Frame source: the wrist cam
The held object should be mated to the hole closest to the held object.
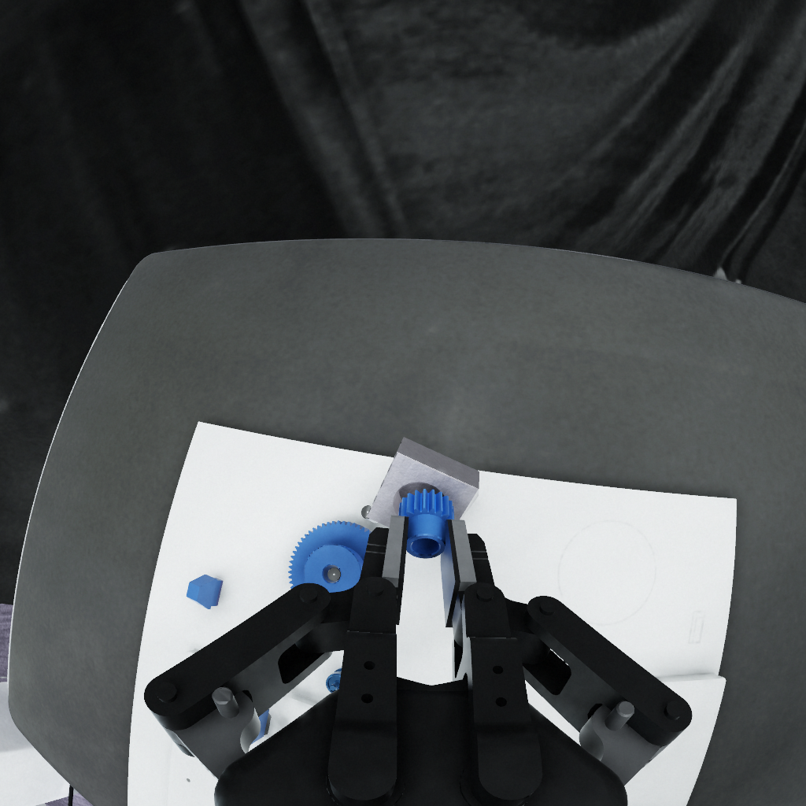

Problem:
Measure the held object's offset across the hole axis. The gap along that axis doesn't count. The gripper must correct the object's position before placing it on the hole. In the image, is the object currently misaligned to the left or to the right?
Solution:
To the right
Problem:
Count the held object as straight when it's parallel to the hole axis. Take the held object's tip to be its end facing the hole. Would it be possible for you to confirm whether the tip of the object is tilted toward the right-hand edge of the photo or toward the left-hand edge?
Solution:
It is tilted toward the left-hand edge.
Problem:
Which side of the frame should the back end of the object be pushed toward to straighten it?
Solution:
Left
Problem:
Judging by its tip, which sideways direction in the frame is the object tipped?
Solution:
Left
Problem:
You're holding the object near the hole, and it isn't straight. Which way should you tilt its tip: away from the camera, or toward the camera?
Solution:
away
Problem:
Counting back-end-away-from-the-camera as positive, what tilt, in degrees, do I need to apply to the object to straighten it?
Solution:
-12 degrees
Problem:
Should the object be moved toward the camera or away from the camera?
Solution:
away from the camera
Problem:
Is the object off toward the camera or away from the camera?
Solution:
toward the camera
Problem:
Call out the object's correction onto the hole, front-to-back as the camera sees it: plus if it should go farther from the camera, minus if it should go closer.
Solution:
+2.5 mm
